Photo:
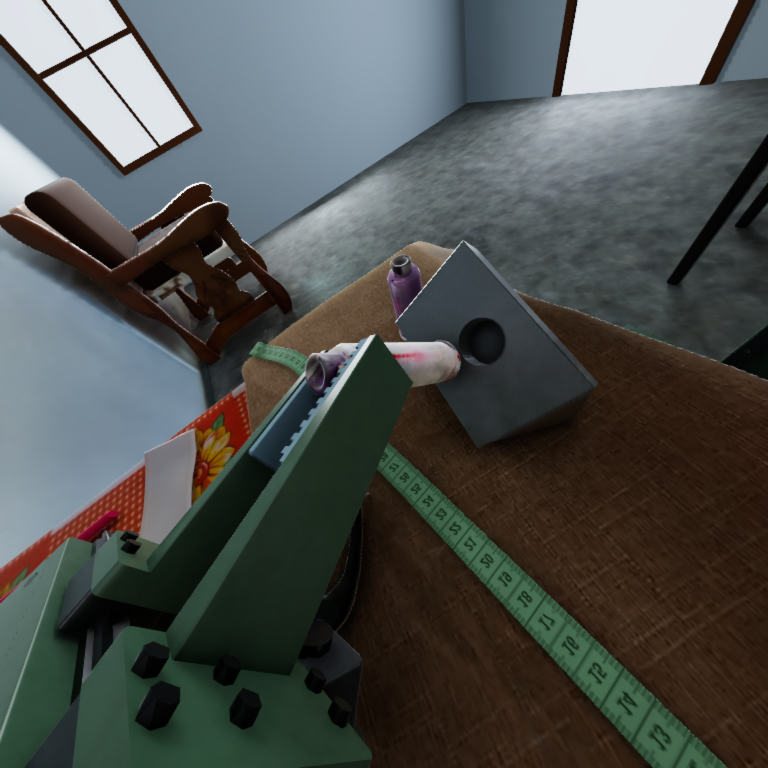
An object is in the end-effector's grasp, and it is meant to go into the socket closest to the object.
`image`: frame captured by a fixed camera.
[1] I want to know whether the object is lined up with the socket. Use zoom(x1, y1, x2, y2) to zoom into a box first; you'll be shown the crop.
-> zoom(270, 210, 500, 440)
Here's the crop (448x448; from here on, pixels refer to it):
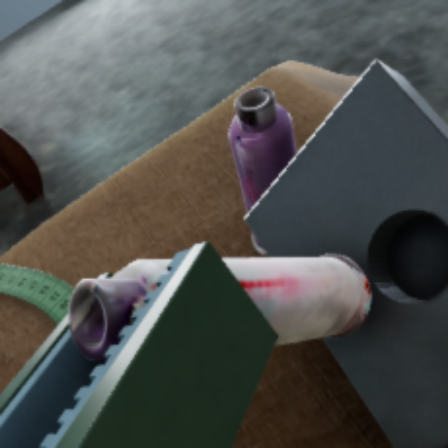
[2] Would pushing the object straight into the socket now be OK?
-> No. Shift the object 1.00 cm toward the top of the picture and 1.74 cm toward the viewer. Then slide it straight in.
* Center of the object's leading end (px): [334, 296]
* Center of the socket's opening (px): [409, 257]
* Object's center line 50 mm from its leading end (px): [213, 302]
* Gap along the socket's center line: 1.10 cm
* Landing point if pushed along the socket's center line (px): [352, 294]
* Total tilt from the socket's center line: 1 degree
